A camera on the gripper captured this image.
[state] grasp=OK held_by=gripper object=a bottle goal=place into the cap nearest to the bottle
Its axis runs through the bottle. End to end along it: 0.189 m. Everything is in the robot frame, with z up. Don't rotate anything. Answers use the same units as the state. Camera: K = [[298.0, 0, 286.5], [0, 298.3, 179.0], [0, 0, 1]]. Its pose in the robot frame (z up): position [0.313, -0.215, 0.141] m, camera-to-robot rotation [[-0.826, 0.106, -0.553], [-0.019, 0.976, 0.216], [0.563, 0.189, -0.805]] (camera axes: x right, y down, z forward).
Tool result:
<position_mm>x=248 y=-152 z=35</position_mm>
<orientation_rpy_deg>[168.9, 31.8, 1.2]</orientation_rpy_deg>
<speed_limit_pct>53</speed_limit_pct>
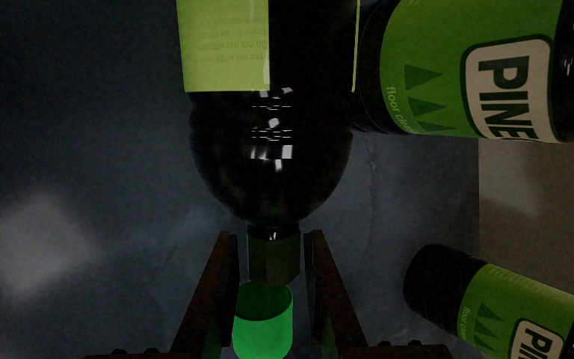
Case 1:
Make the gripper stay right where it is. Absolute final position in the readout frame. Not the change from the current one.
x=248 y=-152 z=35

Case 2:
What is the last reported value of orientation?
[168.9, 31.8, 1.2]

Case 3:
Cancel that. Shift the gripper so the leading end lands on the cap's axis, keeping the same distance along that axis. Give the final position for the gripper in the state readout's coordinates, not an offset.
x=256 y=-151 z=35
